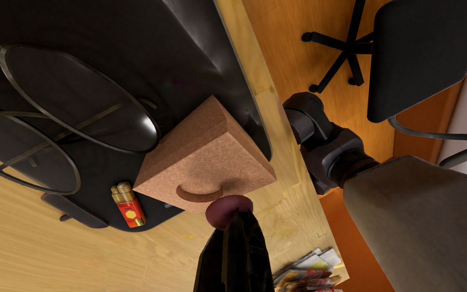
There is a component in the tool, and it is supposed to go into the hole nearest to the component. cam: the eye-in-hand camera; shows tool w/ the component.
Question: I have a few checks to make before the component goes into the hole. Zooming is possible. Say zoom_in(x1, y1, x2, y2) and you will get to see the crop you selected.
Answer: zoom_in(150, 90, 310, 250)
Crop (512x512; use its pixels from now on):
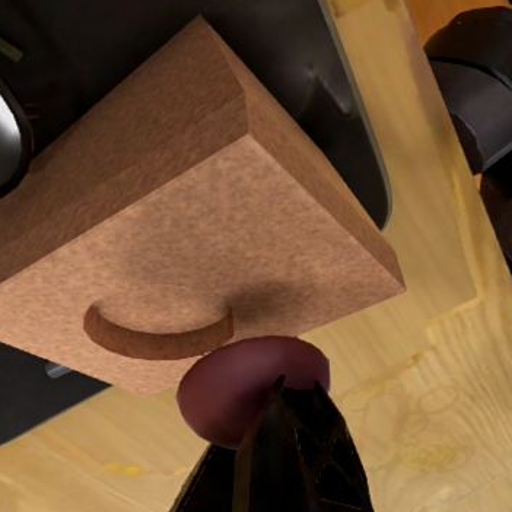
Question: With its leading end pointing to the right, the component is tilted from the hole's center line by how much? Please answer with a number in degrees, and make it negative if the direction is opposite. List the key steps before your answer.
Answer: Leading end at x=253, y=375
10 mm back along its center line: x=260, y=414
If it were straight, that would be at x=255, y=415
The difference has a component of 4.8 px to the right
At about 4.08 px/mm, that's 4.8 / 4.08 = 1.2 mm
Its back end leans asin(1.2 / 10) = 7° that way, so its leading end points to the left
So: -7
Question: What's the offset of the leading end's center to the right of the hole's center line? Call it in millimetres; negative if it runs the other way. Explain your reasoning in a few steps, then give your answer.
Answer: Leading end at x=253, y=375, hole at x=162, y=326
Gap along the axis ≈ 20.0 mm
Pushed straight in, it lands at x=248, y=307
Its miss has a component of 86.6 px to the right
Scale that way ≈ 3.48 px/mm
Offset = 86.6 / 3.48 = 24.9 mm
So: +24.9
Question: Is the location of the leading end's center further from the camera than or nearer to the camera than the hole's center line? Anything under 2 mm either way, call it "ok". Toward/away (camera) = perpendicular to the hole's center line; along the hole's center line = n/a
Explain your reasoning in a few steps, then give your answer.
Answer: Leading end at x=253, y=375, hole at x=162, y=326
Gap along the axis ≈ 20.0 mm
Pushed straight in, it lands at x=248, y=307
Its miss has a component of 17.1 px nearer to the camera
Scale that way ≈ 1.77 px/mm
Offset = 17.1 / 1.77 = 9.7 mm
So: Nearer
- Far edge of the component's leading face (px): x=249, y=410
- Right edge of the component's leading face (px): x=324, y=365
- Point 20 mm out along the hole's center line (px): x=157, y=395
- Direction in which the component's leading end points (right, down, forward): [-0.20, -0.65, 0.73]
